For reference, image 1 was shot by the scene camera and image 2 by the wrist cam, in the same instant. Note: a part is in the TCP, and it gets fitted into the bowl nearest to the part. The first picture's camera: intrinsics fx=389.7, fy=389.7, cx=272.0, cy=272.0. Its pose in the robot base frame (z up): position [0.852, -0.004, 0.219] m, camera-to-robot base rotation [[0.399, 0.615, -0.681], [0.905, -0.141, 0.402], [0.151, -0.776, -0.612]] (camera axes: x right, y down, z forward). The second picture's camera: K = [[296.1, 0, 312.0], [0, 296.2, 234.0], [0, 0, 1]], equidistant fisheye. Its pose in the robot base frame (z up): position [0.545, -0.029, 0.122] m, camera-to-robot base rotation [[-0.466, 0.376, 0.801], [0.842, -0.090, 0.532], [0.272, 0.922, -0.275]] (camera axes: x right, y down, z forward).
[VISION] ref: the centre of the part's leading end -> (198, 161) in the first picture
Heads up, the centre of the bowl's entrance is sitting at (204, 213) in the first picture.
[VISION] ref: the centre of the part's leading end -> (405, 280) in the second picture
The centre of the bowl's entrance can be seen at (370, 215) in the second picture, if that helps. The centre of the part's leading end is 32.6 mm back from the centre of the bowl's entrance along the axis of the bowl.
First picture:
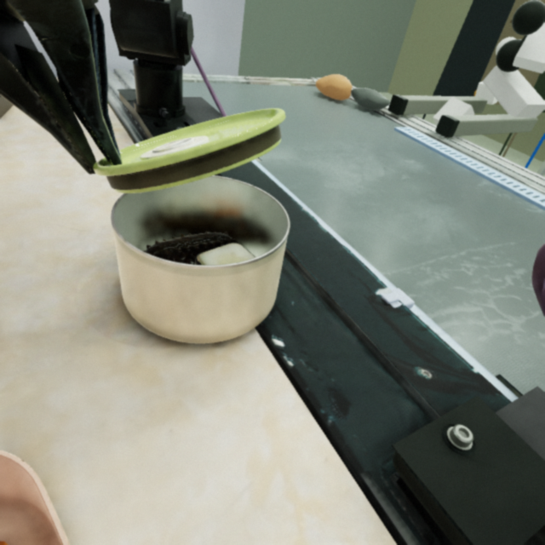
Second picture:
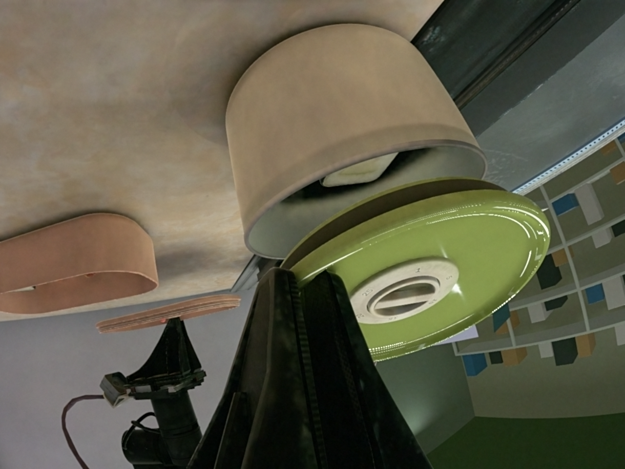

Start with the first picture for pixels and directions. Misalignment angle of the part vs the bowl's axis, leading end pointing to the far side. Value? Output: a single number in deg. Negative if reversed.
-13
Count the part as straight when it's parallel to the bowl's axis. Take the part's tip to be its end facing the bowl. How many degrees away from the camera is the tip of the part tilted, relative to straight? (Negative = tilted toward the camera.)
-13°
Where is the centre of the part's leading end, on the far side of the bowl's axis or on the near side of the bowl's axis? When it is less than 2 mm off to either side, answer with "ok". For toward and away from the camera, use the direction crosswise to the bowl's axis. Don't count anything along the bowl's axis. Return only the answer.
Far side
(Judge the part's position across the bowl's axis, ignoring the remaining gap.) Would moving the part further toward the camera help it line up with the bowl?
Yes
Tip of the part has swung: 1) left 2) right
2
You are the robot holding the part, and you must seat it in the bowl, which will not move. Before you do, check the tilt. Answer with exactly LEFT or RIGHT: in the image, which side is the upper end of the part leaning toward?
LEFT
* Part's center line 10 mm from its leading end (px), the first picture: (192, 145)
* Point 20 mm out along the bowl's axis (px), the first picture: (205, 186)
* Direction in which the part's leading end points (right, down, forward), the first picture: [0.24, 0.85, 0.46]
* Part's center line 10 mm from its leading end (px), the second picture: (413, 301)
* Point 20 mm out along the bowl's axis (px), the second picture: (385, 257)
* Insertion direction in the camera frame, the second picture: [-0.27, -0.92, 0.27]
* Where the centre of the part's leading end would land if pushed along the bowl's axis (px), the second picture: (379, 207)
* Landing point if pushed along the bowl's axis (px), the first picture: (196, 207)
